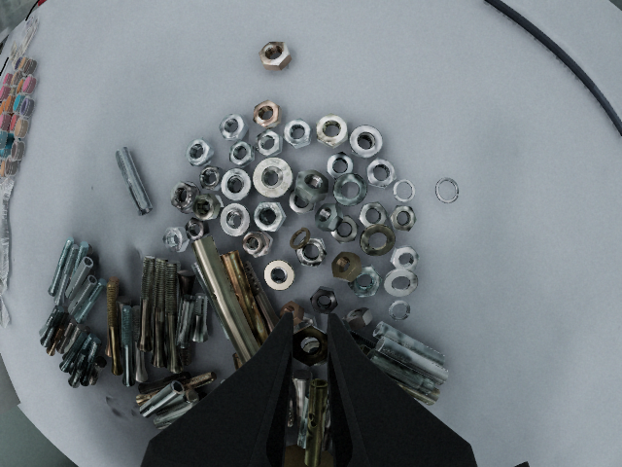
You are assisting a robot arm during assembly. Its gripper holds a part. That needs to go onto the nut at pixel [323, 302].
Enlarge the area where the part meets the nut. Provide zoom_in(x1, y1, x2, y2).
zoom_in(260, 260, 380, 380)
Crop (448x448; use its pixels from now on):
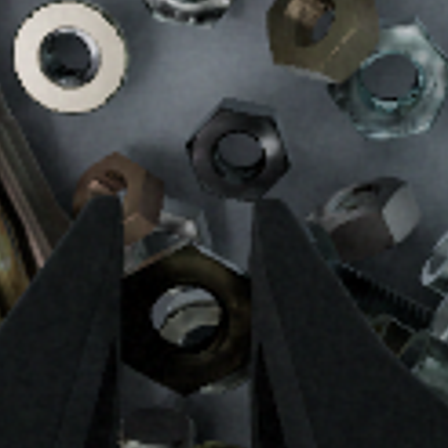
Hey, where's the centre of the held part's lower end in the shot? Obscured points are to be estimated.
(185, 311)
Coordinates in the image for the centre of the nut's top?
(238, 157)
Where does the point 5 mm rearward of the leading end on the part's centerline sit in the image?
(186, 318)
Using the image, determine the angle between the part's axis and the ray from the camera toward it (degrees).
10
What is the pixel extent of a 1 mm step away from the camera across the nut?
7.0
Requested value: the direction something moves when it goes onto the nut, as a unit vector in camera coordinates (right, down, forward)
[0.13, -0.07, 0.99]
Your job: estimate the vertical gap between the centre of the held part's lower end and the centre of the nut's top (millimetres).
26.8
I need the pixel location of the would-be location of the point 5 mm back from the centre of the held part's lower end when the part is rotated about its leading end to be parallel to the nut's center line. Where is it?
(179, 331)
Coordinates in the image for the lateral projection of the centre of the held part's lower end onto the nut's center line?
(216, 234)
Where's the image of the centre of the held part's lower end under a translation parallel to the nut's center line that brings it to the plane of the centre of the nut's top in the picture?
(212, 223)
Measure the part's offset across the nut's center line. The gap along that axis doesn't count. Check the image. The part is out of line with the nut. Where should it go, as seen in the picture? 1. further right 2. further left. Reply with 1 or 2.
1
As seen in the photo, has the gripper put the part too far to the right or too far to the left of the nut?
It has put it too far to the left.
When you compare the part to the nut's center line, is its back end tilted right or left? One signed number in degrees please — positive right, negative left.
4
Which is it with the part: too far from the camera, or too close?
Too far from the camera, 10.3 mm.
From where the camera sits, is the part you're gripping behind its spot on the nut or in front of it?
Behind
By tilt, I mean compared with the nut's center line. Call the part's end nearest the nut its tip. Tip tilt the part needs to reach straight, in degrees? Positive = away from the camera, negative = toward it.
-19°
